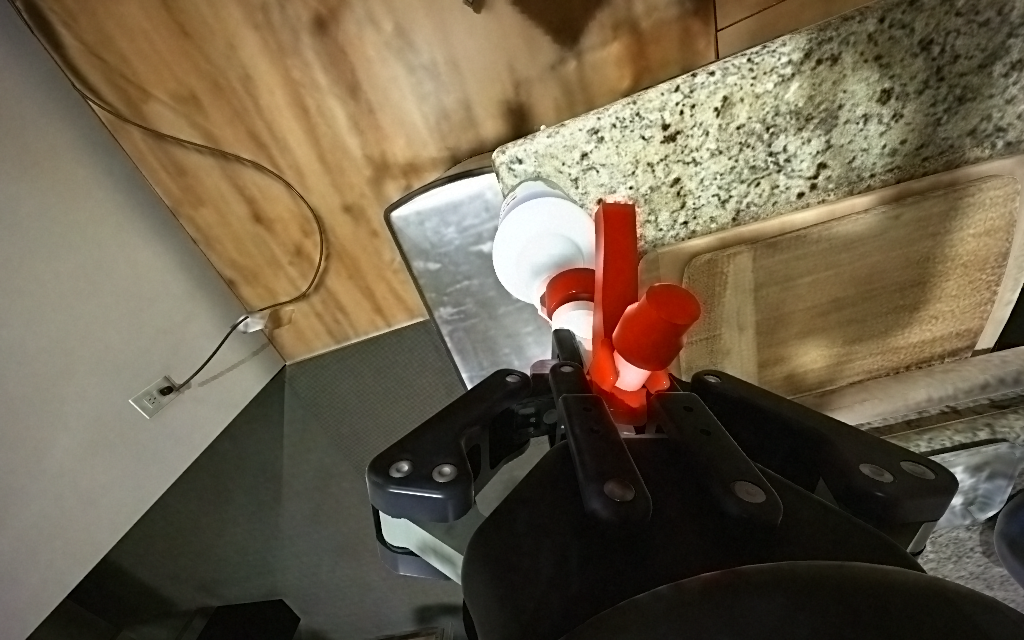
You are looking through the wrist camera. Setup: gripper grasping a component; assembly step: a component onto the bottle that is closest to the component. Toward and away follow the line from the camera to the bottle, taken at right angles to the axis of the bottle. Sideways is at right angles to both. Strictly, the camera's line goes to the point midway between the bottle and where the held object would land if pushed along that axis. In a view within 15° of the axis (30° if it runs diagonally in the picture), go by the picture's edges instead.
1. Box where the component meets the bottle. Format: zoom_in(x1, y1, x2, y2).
zoom_in(490, 240, 690, 440)
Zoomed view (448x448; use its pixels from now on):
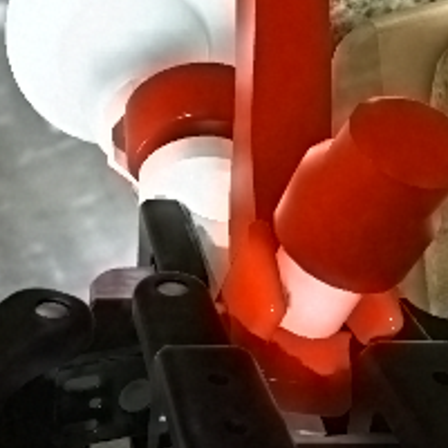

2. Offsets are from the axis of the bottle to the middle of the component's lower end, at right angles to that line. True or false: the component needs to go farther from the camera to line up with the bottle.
True

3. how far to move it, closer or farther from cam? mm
farther, 9.8 mm

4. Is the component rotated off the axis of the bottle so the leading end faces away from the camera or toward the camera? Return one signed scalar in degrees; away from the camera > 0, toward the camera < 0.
-23

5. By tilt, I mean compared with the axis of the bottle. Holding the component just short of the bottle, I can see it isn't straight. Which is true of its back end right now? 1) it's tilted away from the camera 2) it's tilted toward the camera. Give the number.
1

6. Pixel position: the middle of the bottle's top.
(157, 140)

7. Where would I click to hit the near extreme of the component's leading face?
(175, 65)

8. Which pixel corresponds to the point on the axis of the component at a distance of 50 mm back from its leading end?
(218, 304)

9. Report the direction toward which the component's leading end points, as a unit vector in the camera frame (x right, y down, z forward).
[0.02, -0.79, 0.61]

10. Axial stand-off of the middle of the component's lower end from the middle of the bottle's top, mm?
12.6 mm

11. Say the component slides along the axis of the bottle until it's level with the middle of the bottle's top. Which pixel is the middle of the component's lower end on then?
(187, 93)

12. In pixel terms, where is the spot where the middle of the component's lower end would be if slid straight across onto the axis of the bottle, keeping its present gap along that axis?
(164, 163)
